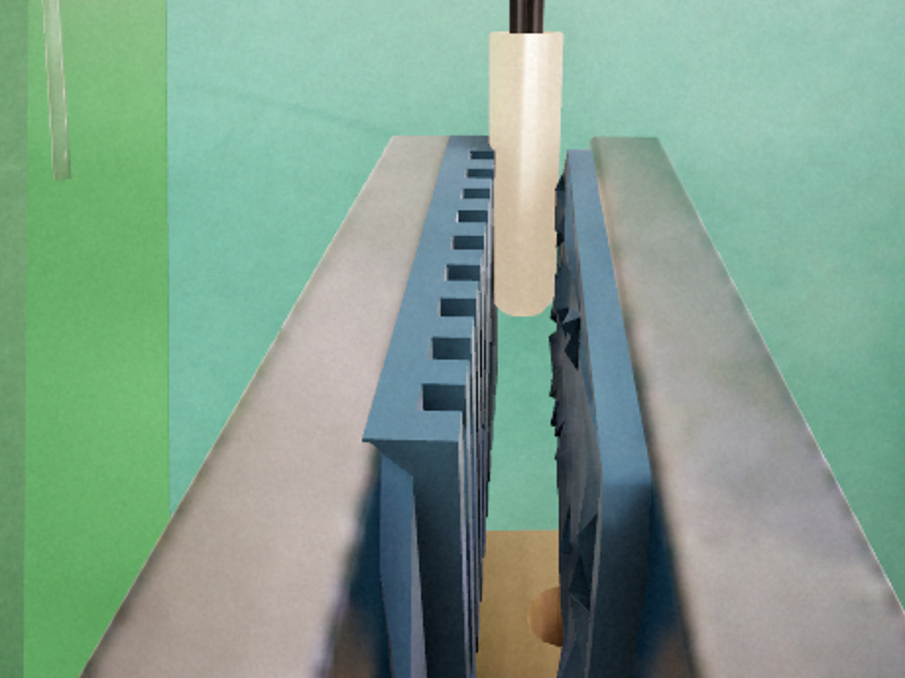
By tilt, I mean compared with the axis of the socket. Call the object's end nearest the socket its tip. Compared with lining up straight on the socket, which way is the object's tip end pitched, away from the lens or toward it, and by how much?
Toward the lens, 2.5°
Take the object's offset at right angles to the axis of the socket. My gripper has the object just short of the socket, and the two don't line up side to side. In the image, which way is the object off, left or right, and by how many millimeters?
Left, 3.0 mm
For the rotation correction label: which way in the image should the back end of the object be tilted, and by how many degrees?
Left, 3.1°
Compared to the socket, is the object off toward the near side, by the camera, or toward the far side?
Toward the far side, 9.1 mm.
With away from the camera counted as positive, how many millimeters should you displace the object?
-9.1 mm
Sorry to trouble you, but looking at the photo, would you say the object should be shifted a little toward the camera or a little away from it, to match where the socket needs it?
toward
